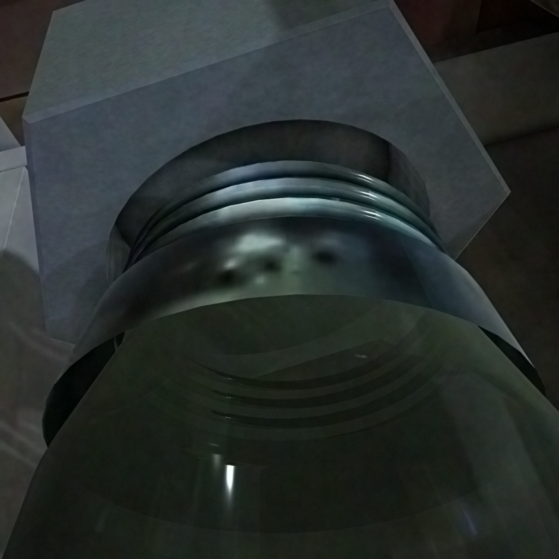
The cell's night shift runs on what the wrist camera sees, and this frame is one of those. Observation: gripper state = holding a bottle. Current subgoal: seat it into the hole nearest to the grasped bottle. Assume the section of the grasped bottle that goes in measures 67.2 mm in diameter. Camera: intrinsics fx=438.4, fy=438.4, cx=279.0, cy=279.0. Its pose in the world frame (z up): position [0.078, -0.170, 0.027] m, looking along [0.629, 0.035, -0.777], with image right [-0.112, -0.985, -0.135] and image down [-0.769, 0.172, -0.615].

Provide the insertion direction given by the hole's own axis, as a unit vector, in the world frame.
[0.99, 0.11, 0.00]
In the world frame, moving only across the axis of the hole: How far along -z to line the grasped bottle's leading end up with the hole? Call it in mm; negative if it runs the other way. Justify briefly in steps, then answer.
Move right ≈ -0.2 mm, along [0.11, -0.99, 0.05]
Move farther from the camera ≈ 0.6 mm, along [0.00, -0.05, -1.00]
z: -0.2 × 0.05 + 0.6 × -1.0 = -0.6 mm
=> 0.6
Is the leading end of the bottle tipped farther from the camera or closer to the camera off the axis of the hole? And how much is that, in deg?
farther, 8°
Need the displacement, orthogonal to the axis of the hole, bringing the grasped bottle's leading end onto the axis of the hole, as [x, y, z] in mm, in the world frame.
[0.0, 0.2, -0.6]
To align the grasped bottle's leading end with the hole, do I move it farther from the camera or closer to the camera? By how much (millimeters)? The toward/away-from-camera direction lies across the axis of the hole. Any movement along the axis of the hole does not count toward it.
farther, 0.6 mm
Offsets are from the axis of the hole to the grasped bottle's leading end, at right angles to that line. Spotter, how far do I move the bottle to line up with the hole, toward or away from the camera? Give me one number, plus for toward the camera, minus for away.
-0.6 mm
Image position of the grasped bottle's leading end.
(286, 298)
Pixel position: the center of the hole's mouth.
(276, 267)
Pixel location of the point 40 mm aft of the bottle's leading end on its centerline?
(297, 514)
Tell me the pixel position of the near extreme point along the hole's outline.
(235, 128)
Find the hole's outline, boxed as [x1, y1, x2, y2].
[105, 120, 430, 354]
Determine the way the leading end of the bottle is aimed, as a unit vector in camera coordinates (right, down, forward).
[-0.02, -0.69, 0.72]
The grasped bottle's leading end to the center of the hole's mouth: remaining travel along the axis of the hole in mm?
9.1 mm
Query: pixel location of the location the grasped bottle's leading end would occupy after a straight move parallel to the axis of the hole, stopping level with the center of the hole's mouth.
(277, 265)
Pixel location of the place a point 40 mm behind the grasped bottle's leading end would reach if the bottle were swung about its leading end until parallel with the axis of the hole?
(350, 515)
